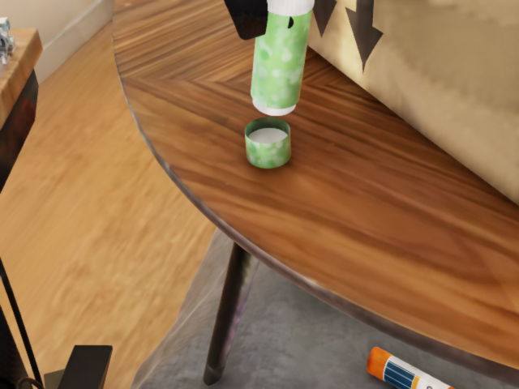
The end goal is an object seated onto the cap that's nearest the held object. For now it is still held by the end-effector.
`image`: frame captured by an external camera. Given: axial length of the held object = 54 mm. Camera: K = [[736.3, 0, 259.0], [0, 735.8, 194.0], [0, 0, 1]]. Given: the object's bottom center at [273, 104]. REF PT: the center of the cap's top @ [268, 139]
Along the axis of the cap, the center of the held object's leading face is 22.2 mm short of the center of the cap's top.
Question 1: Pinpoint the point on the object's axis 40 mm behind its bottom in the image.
[284, 8]
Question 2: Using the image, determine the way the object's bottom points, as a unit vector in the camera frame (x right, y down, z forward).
[-0.08, 0.73, 0.68]
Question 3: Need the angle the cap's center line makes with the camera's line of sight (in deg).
53°
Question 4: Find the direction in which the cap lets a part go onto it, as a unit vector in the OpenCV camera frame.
[0.05, 0.75, 0.66]
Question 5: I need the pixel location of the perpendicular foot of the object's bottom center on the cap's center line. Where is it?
[265, 93]
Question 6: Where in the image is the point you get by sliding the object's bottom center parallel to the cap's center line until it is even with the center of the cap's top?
[276, 151]
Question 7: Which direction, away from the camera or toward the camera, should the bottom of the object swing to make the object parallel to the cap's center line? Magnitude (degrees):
Toward, 1°
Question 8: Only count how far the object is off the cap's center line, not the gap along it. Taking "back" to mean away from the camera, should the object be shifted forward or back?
back
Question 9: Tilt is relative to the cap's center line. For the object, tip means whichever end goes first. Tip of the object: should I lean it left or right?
Right.
